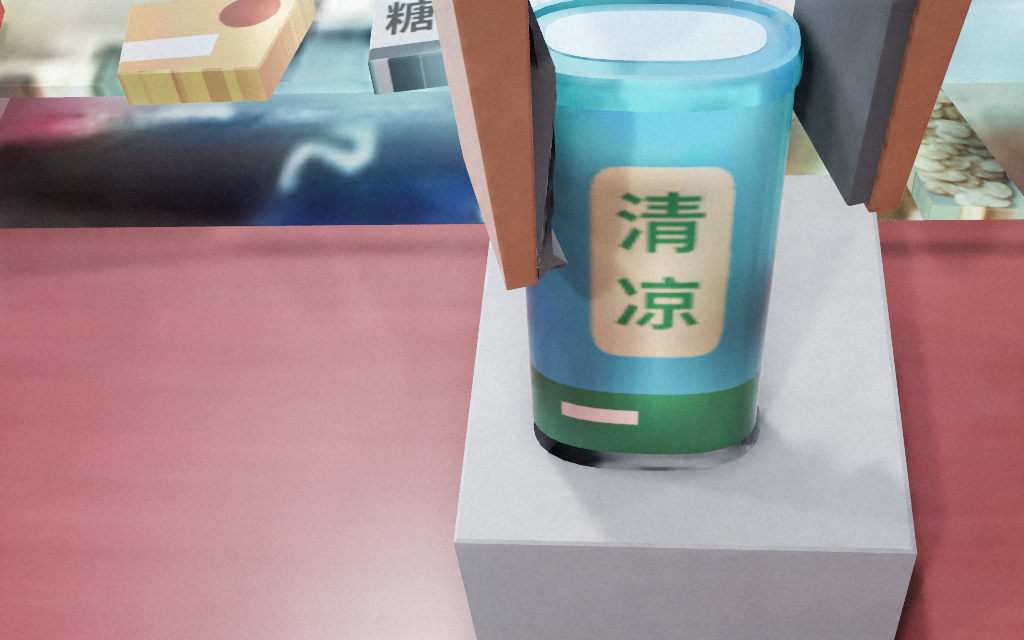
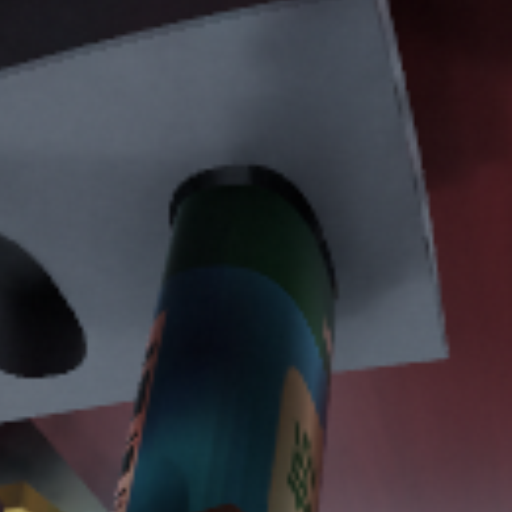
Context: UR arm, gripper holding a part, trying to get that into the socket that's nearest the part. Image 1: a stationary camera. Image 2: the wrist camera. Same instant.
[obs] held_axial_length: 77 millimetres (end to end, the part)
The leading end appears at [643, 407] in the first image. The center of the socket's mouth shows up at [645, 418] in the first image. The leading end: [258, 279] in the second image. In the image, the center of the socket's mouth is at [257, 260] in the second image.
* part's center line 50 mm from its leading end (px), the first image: [650, 187]
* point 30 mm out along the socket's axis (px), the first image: [642, 310]
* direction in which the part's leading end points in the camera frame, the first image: [0.05, 0.70, 0.71]
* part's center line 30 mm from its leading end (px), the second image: [234, 446]
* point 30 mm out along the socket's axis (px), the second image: [255, 425]
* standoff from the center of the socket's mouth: 4 mm
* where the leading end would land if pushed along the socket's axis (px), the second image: [258, 261]
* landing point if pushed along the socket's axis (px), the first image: [643, 418]
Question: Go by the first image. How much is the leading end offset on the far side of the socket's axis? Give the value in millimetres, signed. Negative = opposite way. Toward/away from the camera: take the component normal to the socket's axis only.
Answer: 0
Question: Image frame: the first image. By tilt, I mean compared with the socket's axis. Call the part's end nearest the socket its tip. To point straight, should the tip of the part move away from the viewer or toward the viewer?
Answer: away
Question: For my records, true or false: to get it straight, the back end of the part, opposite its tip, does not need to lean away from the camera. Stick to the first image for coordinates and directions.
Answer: True
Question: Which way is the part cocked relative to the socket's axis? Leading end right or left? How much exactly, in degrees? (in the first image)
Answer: left, 2°
